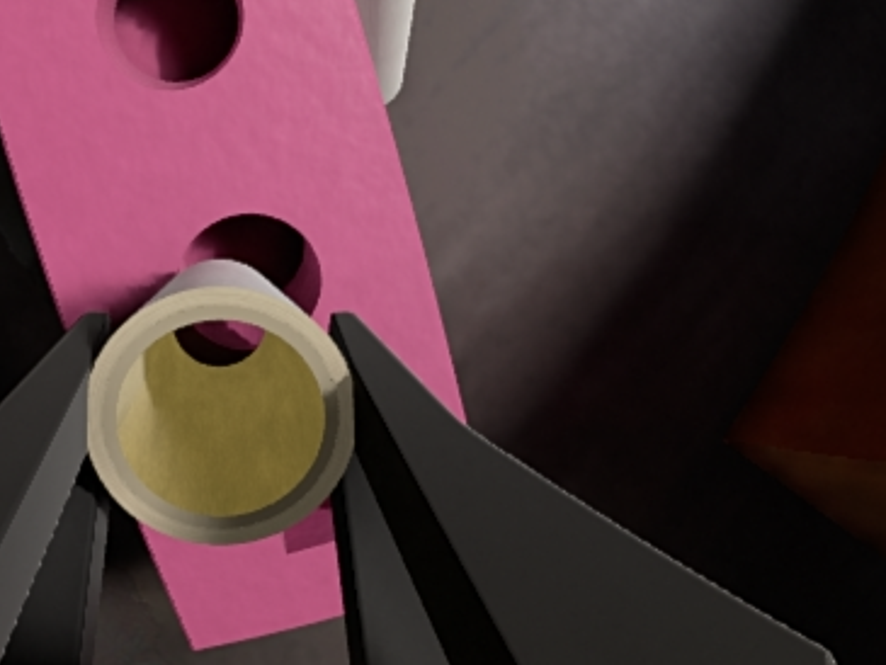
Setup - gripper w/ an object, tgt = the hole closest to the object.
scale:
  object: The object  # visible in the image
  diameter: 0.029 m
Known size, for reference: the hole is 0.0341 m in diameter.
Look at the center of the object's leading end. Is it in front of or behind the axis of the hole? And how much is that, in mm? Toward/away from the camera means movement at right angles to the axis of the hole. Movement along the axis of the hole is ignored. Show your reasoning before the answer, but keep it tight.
Leading end at (219, 320), hole at (249, 283)
Gap along the axis ≈ 4.0 mm
Pushed straight in, it lands at (219, 315)
Its miss has a component of 29.3 px away from the viewer
Scale that way ≈ 3.98 px/mm
Offset = 29.3 / 3.98 = 7.4 mm
So: behind, 7.4 mm
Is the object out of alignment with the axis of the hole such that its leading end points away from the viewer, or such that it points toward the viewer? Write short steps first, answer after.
If it were straight, the object would be seen about 19° from end-on
It's seen about 6° from end-on
Its tail end leans 19 - 6 = 13° toward the viewer, so its leading end points away from the viewer
So: away
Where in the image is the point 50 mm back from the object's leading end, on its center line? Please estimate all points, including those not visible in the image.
(219, 348)
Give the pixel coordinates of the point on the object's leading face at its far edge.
(224, 381)
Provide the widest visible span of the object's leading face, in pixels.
125 px
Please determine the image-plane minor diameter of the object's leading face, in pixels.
121 px
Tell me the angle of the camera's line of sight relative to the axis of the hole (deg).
17°
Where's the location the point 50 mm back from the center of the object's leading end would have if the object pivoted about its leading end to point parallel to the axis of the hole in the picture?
(221, 410)
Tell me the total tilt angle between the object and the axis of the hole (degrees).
13°
